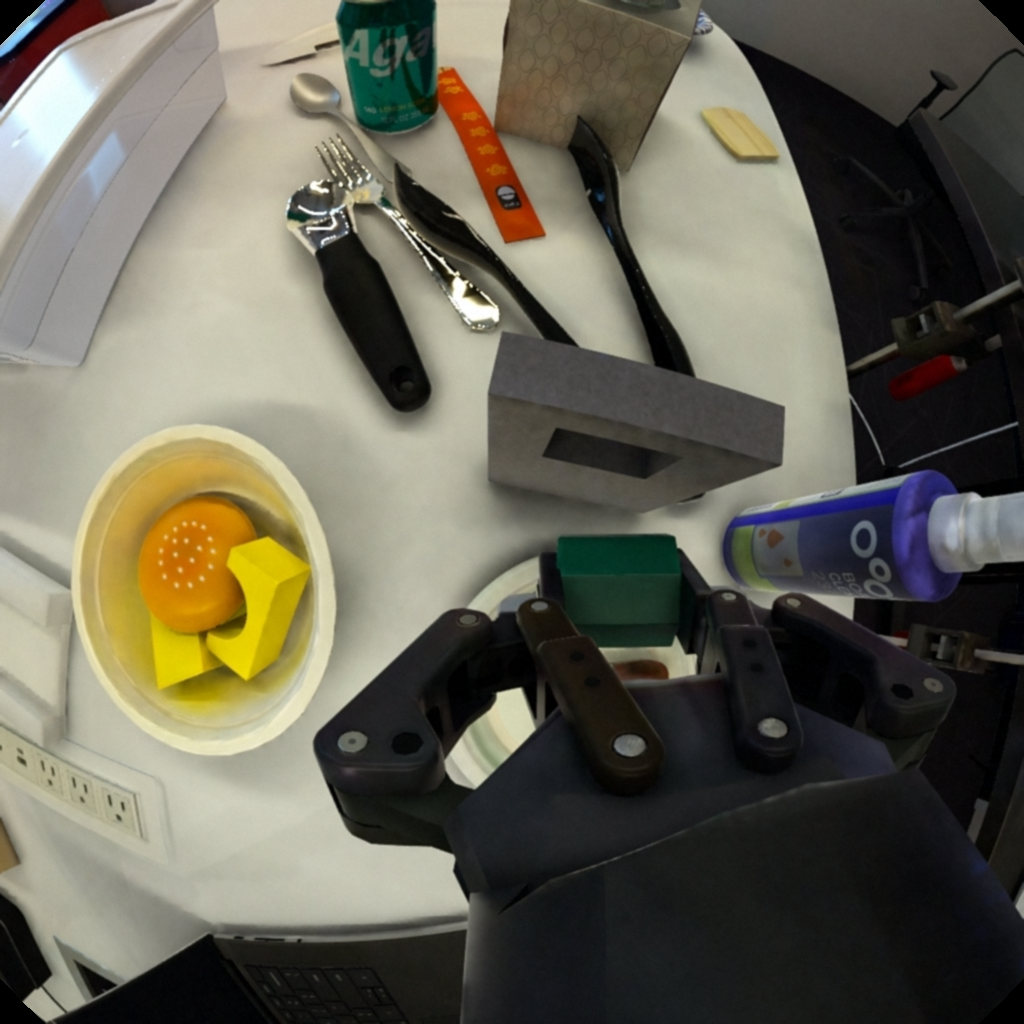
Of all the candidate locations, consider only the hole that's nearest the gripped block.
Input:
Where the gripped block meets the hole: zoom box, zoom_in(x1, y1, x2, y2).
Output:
zoom_in(500, 370, 880, 750)
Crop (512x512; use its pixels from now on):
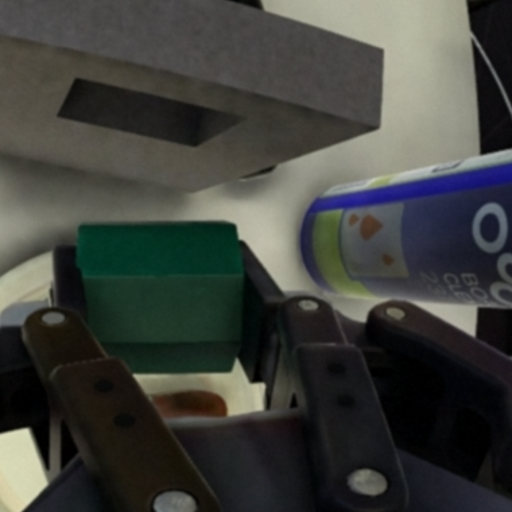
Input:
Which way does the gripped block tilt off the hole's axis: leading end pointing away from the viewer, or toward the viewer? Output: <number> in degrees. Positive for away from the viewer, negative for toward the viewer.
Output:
-9
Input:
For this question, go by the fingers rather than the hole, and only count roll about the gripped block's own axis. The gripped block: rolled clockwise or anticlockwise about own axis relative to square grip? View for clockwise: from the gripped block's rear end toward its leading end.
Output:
anticlockwise
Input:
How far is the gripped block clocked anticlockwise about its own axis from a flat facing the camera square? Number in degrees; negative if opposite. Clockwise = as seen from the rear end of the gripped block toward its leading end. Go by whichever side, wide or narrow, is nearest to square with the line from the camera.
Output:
-4
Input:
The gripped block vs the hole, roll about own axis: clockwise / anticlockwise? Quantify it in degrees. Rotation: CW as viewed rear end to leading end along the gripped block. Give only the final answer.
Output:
anticlockwise, 11°
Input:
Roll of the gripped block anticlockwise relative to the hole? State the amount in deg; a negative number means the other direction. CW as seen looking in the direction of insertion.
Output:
11
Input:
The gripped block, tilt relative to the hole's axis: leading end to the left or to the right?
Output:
left
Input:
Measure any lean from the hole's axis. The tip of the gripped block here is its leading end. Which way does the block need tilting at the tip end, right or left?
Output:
Right
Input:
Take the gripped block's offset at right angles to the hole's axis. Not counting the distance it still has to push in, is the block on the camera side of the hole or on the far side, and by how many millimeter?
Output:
On the far side, 10.0 mm.
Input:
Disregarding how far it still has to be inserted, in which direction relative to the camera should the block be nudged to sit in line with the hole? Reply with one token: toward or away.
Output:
toward
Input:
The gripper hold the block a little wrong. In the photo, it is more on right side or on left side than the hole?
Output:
Right side
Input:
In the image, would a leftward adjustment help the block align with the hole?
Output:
Yes
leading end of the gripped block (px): (156, 222)
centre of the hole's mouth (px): (143, 116)
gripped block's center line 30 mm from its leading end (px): (154, 336)
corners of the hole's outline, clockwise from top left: (75, 77), (248, 117), (195, 147), (55, 116)
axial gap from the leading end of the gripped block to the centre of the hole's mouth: 24.6 mm
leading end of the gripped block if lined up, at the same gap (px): (127, 213)
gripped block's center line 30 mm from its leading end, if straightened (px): (134, 337)
